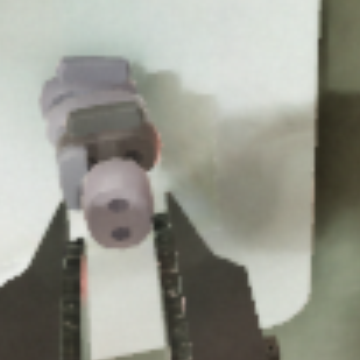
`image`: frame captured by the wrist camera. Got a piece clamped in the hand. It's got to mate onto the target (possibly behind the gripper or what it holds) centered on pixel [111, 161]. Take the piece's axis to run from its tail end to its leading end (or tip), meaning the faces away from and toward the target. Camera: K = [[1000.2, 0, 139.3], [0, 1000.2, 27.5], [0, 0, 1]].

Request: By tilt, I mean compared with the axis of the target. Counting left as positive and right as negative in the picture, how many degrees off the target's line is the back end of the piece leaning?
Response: 7°

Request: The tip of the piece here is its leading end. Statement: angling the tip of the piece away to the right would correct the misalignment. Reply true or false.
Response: false

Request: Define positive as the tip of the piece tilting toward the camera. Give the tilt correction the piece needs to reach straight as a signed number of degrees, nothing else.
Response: -8

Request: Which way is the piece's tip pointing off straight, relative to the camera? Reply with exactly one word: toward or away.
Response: toward
